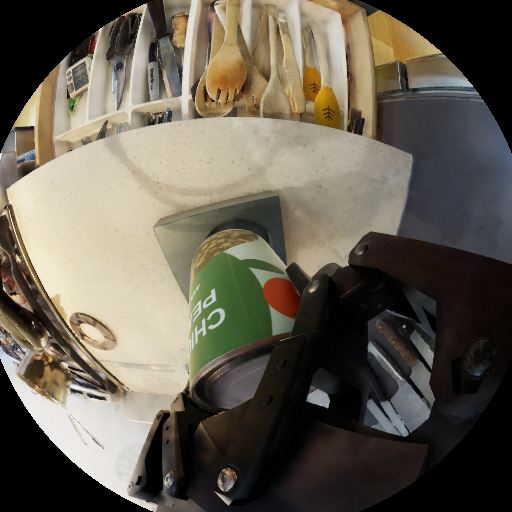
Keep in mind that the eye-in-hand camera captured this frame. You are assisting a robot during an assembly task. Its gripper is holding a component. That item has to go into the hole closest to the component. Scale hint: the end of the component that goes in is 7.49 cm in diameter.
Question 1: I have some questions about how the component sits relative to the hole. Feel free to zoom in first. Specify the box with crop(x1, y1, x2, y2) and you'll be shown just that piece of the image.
crop(140, 150, 380, 390)
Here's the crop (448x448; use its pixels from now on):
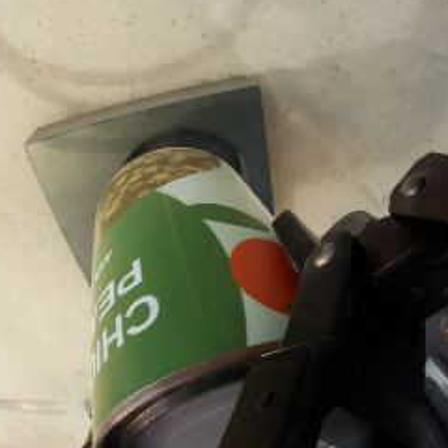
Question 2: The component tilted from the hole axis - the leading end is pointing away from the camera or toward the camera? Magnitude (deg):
away, 3°
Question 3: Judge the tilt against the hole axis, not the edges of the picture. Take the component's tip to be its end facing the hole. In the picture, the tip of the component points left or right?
left
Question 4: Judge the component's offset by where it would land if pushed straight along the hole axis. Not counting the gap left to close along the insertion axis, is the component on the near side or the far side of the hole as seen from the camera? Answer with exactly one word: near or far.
near
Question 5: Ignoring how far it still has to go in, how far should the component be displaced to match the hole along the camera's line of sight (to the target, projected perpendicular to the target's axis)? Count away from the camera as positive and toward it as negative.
+5 mm
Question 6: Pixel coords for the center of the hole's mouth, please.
(184, 190)
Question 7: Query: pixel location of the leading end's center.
(174, 221)
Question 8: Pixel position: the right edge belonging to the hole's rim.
(248, 178)
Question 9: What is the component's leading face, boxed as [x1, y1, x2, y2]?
[96, 146, 248, 282]
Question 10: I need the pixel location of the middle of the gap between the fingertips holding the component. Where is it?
(211, 311)
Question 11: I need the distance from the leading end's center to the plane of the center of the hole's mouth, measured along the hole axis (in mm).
37 mm
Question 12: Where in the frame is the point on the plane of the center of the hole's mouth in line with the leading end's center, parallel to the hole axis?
(169, 186)
